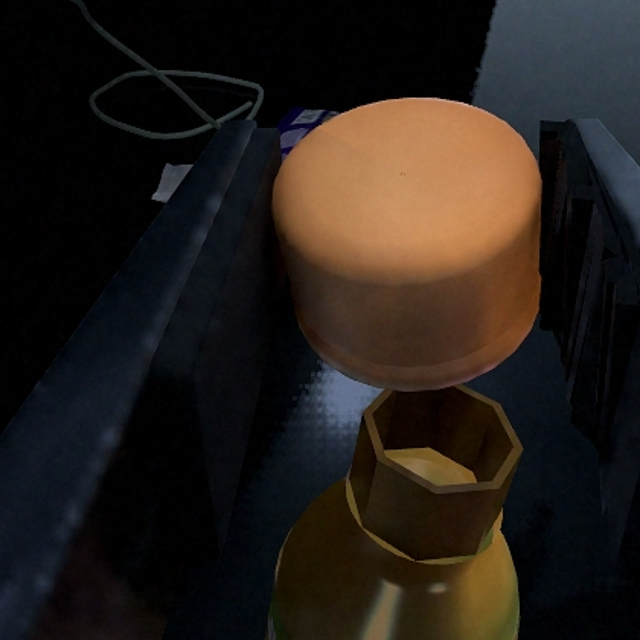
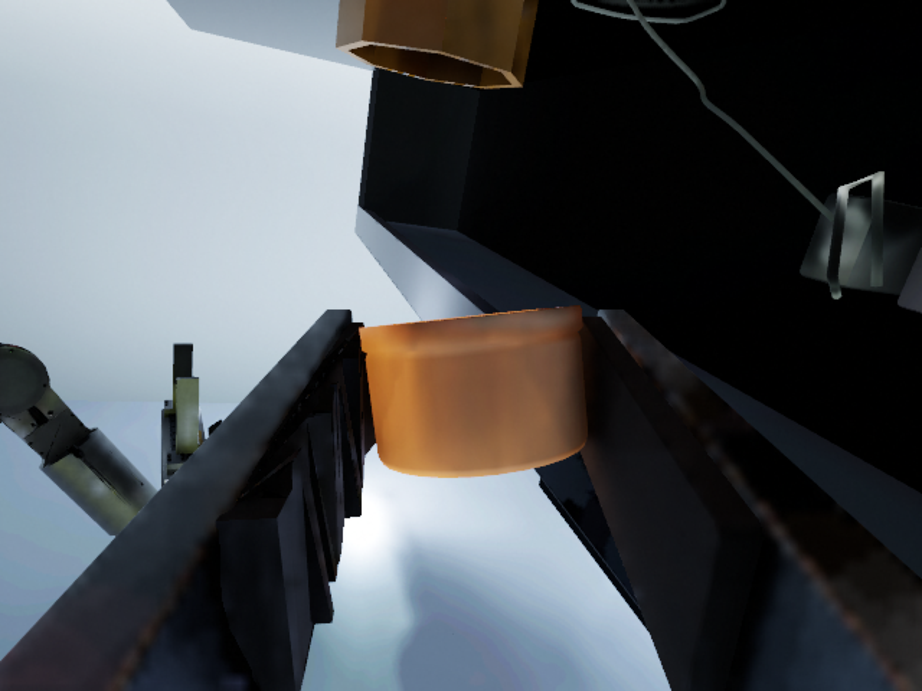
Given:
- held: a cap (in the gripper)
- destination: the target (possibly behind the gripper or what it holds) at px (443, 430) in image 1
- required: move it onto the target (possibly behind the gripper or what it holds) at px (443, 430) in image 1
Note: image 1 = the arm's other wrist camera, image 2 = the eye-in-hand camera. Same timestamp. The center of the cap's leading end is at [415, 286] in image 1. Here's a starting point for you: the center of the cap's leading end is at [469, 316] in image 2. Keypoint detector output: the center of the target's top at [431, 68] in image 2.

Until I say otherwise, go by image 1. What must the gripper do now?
Swing the cap's rear end 12° to the right and 19° away from the viewer, pivoting on its leading end. Shift the cap 9 mm to the right and 10 mm away from the viewer. Then guide it straight on.

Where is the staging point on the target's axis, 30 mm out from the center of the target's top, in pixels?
[488, 273]

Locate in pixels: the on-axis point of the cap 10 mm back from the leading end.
[409, 231]

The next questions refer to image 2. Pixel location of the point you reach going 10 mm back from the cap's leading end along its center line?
[476, 386]

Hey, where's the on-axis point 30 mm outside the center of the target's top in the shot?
[401, 282]

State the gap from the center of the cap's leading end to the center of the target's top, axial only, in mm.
31 mm

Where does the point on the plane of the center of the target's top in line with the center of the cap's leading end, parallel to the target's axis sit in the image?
[514, 74]

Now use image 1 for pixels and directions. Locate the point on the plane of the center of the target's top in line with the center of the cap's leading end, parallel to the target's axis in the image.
[375, 459]

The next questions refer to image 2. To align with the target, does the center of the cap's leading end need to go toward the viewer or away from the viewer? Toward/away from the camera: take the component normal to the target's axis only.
Away

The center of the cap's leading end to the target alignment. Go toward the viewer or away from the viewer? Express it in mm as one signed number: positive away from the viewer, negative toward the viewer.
8
